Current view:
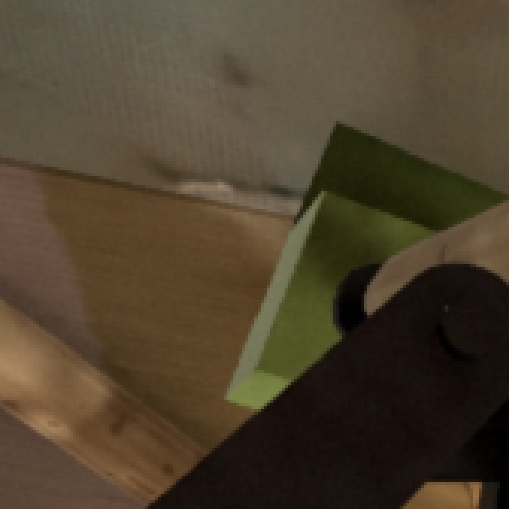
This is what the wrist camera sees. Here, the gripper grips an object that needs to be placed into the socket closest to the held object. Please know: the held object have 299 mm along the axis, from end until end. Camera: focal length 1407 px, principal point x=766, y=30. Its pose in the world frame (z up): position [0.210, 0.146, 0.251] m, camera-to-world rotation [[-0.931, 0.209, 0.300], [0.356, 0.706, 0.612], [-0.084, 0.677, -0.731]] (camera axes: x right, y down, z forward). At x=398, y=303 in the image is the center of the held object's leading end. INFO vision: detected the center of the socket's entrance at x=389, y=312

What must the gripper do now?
Tilt the object's rear end 7° toward the top of the picture, pivoting on its leading end. Move the object 1.3 mm left and 1.8 mm toward the bottom of the picture. Then slide it straight in.

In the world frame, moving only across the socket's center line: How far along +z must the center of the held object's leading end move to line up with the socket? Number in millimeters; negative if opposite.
2.0

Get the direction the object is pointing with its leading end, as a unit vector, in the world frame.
[0.75, 0.53, -0.40]

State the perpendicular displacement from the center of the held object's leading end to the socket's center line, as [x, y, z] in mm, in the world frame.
[1.0, -0.2, 2.0]
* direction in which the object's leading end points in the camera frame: [-0.47, 0.26, 0.84]
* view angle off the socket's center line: 19°
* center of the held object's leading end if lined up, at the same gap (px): x=391, y=310
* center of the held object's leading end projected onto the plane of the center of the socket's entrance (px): x=396, y=304
